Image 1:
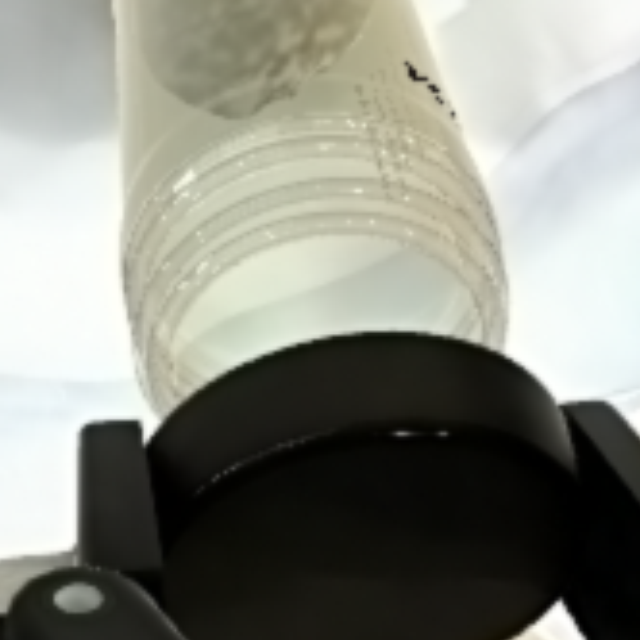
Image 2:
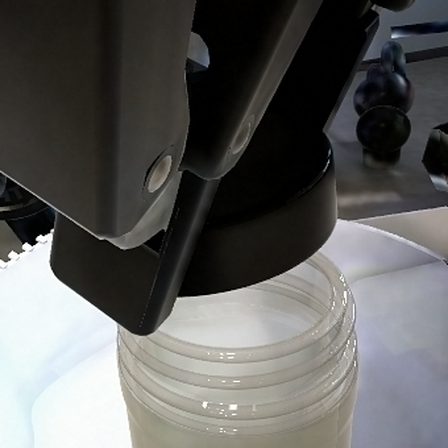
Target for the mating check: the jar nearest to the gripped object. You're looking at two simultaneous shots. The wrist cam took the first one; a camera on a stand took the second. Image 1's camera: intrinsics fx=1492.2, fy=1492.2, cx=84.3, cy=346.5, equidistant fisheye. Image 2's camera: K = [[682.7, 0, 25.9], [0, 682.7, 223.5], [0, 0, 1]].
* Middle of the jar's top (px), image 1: (329, 365)
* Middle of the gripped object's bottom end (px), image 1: (352, 484)
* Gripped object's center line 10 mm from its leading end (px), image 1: (364, 556)
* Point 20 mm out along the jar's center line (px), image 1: (351, 491)
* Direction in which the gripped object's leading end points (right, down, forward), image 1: [-0.02, -0.72, 0.69]
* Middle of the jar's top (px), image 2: (228, 282)
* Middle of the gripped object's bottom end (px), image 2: (194, 220)
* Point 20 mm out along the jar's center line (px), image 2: (225, 193)
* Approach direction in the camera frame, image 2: [0.17, 0.85, 0.49]
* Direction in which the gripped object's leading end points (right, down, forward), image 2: [0.25, 0.86, 0.45]
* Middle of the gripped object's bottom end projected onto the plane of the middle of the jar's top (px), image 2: (198, 277)
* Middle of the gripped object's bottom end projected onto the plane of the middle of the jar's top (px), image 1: (337, 402)
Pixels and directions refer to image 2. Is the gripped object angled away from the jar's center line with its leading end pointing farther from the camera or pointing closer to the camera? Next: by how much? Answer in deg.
Closer, 1°
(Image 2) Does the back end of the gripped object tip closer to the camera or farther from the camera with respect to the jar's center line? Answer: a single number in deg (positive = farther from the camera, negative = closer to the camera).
+1
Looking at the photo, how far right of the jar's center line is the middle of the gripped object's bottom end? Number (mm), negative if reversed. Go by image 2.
-5.9
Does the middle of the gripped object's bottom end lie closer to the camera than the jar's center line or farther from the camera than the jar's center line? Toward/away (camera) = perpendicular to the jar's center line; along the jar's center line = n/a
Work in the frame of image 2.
Farther
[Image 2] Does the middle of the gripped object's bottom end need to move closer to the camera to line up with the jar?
Yes
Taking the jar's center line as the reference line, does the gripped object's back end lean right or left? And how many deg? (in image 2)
Left, 5°
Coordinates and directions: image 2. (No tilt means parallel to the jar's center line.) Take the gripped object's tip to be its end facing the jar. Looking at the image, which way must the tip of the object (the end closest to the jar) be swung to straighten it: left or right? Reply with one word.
left
